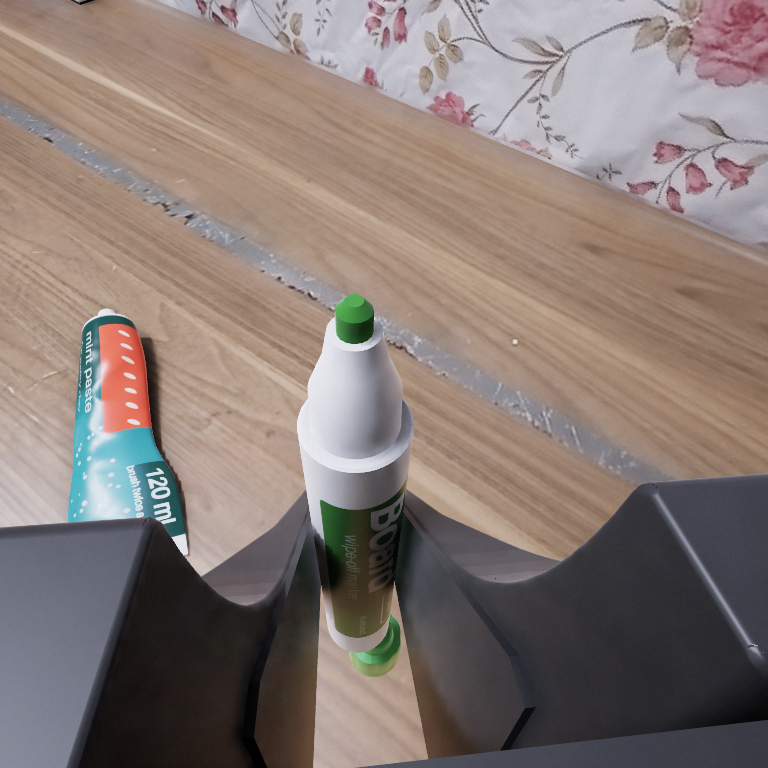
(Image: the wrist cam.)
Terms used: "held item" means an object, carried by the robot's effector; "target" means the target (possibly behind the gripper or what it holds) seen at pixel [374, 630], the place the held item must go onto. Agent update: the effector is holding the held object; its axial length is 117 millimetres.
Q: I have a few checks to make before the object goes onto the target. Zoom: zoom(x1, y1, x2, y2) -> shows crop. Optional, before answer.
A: zoom(300, 550, 420, 670)
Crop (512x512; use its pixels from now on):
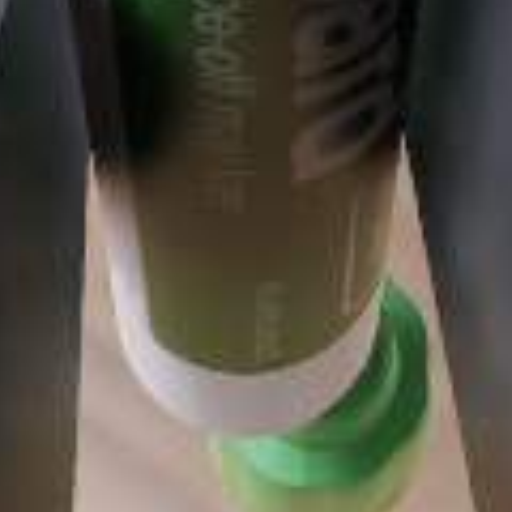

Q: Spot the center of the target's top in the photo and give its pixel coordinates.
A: (319, 343)

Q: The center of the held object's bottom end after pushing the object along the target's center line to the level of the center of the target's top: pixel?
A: (252, 347)

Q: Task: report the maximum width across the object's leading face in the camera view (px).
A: 273

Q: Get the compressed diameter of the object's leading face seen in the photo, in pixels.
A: 261

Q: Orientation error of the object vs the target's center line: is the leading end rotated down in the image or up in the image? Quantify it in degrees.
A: 5° down

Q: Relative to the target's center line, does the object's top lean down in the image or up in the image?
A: Up

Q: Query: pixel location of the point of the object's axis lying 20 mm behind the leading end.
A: (247, 189)

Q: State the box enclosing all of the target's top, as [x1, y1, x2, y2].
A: [244, 264, 394, 425]

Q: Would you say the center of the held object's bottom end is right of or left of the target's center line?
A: Left

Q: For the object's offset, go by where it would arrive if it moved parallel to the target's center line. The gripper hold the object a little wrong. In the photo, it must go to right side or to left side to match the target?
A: Right side
